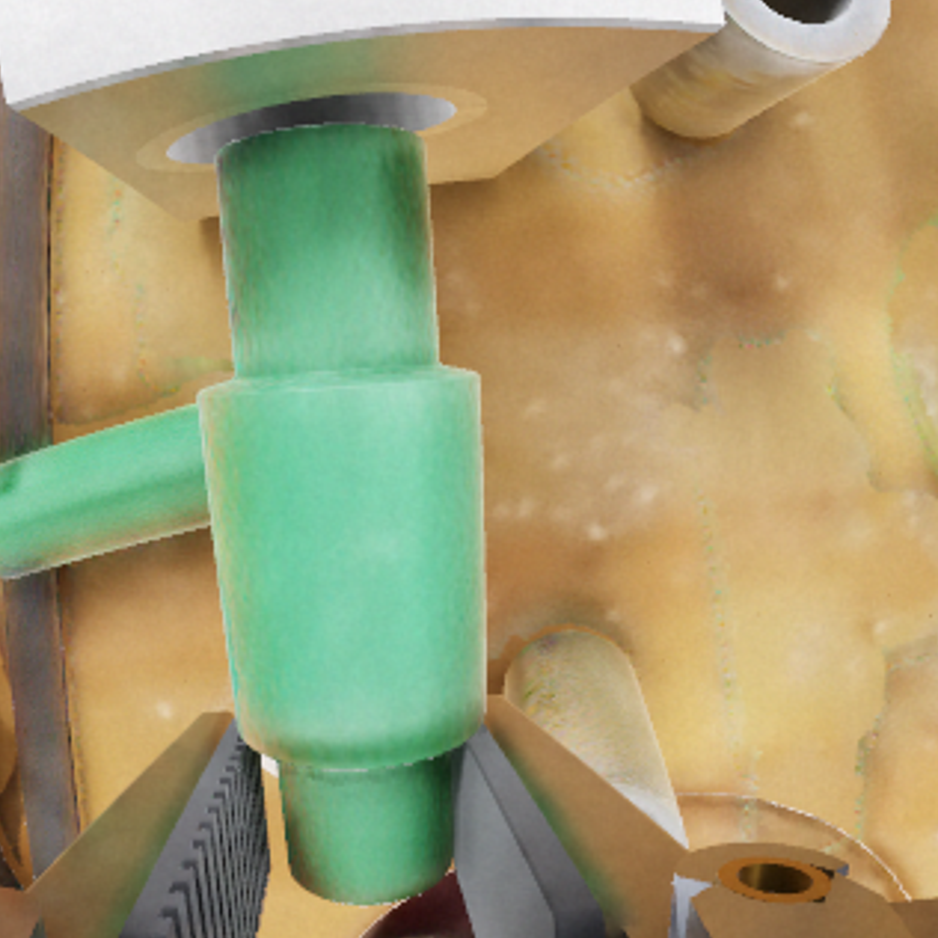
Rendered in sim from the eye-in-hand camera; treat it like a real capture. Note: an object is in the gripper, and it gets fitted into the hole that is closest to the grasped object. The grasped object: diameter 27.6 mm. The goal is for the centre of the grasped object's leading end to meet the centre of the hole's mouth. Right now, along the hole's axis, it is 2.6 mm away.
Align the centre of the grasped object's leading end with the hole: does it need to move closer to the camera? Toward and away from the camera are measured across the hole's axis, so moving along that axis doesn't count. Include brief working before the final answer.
Leading end at (319, 145), hole at (311, 130)
Gap along the axis ≈ 2.6 mm
Pushed straight in, it lands at (314, 121)
Its miss has a component of 8.4 px closer to the camera
Scale that way ≈ 1.96 px/mm
Offset = 8.4 / 1.96 = 4.3 mm
Answer: No
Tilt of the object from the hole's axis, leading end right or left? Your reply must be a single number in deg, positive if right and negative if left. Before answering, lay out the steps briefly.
Leading end at (319, 145)
50 mm back along its center line: (355, 620)
If it were straight, that would be at (395, 613)
The difference has a component of 40.9 px left
At about 9.35 px/mm, that's 40.9 / 9.35 = 4.4 mm
Its tail end leans asin(4.4 / 50) = 5° that way, so its leading end points right
Answer: 5
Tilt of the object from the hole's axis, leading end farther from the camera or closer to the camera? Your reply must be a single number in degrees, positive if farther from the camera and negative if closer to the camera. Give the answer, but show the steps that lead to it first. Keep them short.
If it were straight, the object would be seen about 79° from end-on
It's seen about 78° from end-on
Its tail end leans 79 - 78 = 1° closer to the camera, so its leading end points farther from the camera
Answer: 1
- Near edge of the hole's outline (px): (305, 99)
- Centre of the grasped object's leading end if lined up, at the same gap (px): (315, 153)
